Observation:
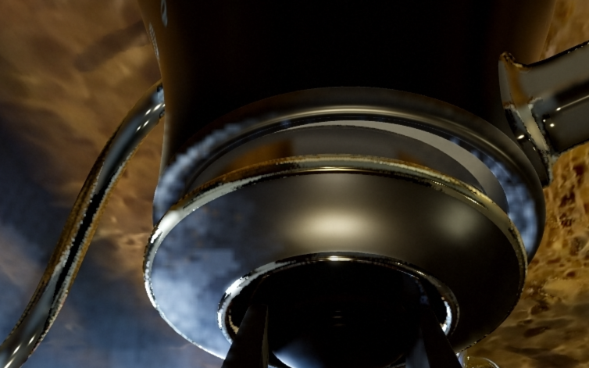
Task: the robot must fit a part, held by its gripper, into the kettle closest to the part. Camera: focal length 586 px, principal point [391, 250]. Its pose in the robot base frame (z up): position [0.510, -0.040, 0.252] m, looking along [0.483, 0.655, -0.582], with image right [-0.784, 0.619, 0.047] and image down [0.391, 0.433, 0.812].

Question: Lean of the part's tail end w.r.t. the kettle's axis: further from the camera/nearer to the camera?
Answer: Nearer
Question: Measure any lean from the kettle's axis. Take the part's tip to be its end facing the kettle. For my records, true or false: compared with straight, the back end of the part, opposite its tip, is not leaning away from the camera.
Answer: True
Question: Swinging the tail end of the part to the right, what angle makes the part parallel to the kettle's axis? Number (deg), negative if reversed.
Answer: 0
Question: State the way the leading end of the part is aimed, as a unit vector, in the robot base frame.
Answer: [0.02, 0.02, -1.00]
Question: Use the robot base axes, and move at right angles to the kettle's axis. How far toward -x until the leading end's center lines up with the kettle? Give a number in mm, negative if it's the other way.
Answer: -2.1
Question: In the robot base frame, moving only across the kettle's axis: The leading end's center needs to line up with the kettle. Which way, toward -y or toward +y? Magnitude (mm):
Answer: 7.1 mm +y
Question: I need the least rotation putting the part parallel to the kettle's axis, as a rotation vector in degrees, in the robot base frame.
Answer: [-1, 1, 0]
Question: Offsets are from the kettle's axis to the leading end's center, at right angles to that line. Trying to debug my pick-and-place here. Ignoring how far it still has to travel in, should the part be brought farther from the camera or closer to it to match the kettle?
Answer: Farther
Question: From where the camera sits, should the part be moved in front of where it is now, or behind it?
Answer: behind
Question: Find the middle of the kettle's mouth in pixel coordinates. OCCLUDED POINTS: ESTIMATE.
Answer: [353, 252]
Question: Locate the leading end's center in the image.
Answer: [340, 241]
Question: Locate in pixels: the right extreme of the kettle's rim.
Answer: [526, 251]
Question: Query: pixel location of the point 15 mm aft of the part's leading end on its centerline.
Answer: [340, 296]
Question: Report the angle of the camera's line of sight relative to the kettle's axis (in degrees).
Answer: 55
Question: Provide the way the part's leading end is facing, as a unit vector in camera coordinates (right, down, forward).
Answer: [-0.05, -0.79, 0.61]
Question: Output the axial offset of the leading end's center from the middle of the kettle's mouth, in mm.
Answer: 1.6
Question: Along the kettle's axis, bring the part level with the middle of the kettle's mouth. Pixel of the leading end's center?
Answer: [340, 235]
